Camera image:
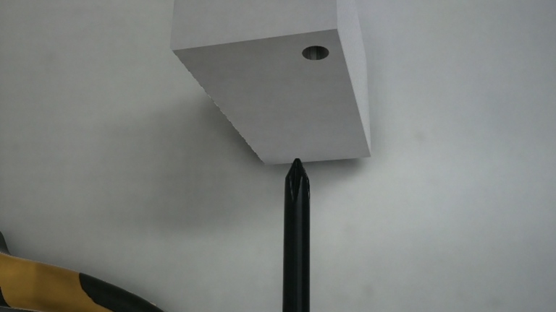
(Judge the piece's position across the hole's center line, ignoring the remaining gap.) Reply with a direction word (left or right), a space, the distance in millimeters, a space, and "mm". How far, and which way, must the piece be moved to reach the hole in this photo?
right 4 mm
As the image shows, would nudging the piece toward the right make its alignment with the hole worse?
No
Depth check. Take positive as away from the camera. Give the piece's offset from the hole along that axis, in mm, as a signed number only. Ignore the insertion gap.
-2
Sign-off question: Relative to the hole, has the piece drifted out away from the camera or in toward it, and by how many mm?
In toward the camera, 2 mm
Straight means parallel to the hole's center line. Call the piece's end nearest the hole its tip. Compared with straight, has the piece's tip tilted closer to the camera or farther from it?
Closer to the camera.
